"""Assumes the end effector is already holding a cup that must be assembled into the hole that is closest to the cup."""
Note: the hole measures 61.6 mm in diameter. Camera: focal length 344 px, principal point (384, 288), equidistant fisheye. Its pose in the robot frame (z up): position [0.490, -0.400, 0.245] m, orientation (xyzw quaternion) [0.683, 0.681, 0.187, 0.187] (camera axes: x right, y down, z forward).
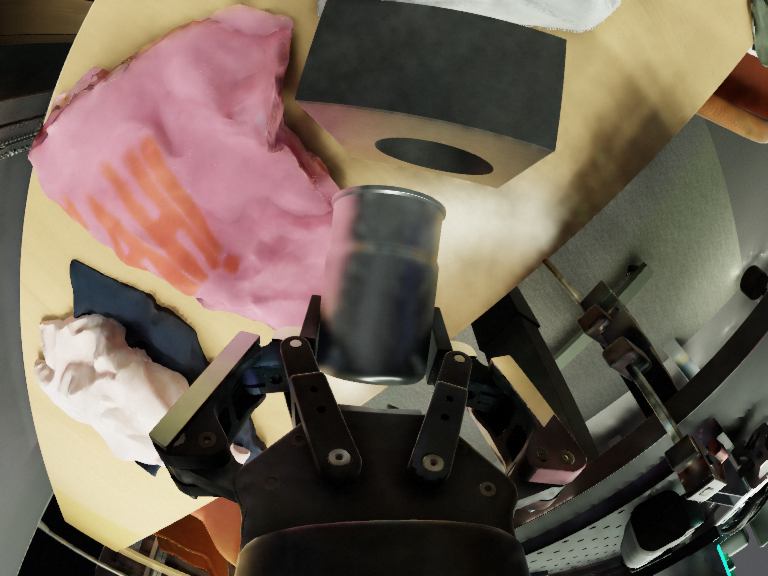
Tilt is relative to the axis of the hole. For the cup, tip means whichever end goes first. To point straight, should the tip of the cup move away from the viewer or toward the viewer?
toward
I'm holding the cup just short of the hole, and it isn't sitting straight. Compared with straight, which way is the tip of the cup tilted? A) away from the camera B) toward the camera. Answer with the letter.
A
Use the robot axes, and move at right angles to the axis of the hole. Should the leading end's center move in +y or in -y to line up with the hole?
+y
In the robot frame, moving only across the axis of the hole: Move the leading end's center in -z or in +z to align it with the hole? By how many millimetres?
+z, 1 mm
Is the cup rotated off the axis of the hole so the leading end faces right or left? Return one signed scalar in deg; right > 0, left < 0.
-6
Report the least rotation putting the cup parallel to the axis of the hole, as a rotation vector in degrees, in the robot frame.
[5, 16, -4]
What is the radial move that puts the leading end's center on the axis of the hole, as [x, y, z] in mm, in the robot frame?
[3.3, 16.4, 1.3]
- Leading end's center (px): (388, 208)
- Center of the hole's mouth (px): (433, 157)
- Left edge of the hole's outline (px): (374, 145)
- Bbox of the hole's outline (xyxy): [374, 137, 493, 174]
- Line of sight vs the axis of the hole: 77°
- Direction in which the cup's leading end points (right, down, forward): [0.11, -0.99, 0.11]
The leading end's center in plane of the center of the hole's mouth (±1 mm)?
No
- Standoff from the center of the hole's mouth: 31 mm
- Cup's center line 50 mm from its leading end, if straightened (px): (368, 303)
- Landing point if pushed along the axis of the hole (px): (401, 150)
